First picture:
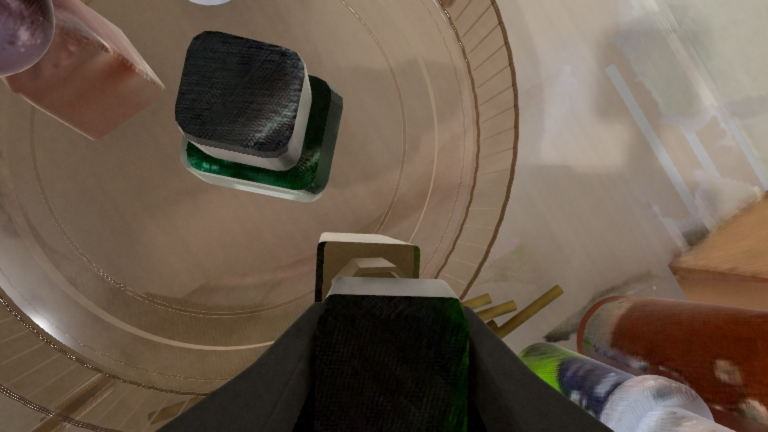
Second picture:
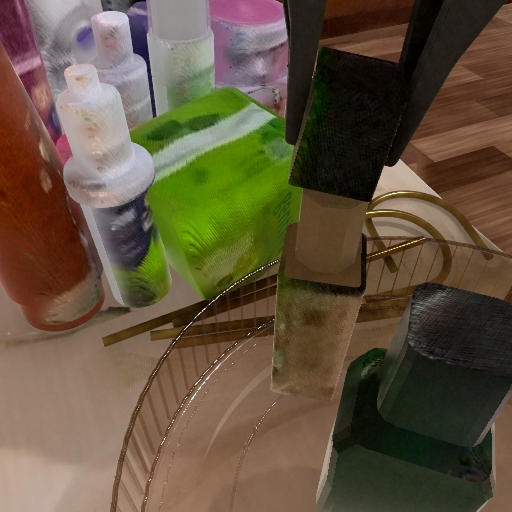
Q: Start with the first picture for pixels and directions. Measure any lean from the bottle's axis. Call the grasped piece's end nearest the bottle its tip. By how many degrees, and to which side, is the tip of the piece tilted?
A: 7° to the right
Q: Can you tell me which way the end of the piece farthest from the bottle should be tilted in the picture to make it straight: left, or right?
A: Right
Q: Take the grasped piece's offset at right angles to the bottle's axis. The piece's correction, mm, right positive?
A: -1.9 mm
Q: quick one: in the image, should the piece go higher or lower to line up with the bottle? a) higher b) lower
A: a
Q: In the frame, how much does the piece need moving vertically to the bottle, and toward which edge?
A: 6.9 mm, toward the top edge
